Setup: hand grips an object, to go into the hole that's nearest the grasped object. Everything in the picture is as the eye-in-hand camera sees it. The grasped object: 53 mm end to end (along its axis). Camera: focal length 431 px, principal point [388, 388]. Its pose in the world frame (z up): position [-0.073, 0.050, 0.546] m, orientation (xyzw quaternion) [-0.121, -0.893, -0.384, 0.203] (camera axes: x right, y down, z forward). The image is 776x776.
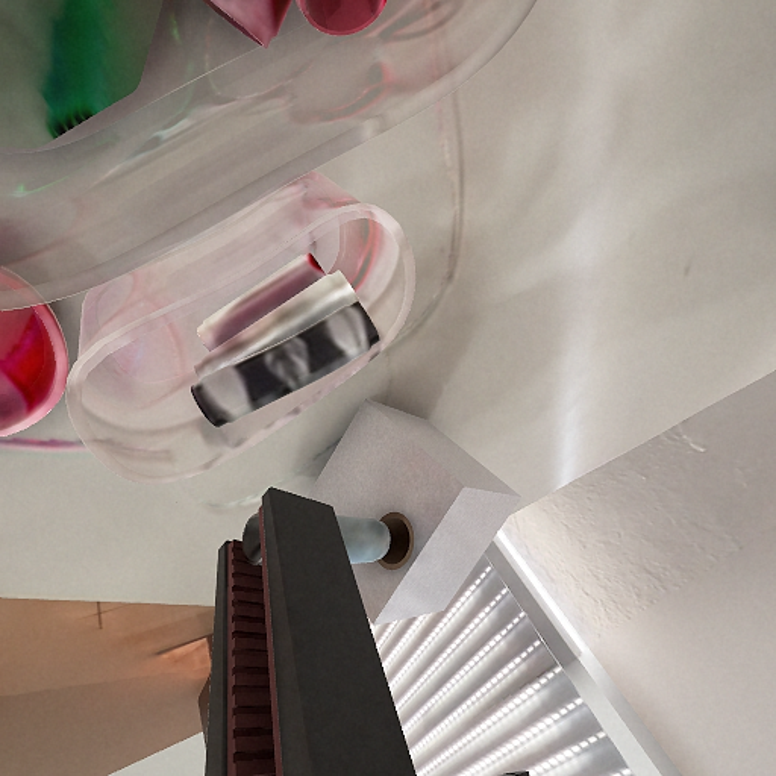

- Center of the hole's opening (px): [392, 540]
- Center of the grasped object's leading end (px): [376, 540]
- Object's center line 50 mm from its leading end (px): [265, 538]
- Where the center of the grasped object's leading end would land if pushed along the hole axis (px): [383, 540]
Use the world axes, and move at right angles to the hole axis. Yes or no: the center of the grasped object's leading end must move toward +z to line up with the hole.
Yes
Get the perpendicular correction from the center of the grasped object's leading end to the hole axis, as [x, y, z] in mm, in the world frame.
[-2.5, -2.2, 2.7]
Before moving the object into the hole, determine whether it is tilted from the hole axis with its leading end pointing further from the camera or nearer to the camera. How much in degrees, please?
0 degrees
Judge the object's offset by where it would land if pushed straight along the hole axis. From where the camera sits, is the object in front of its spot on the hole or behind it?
behind
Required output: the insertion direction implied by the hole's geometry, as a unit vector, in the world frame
[-0.67, 0.75, 0.00]
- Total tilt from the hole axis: 1 degree
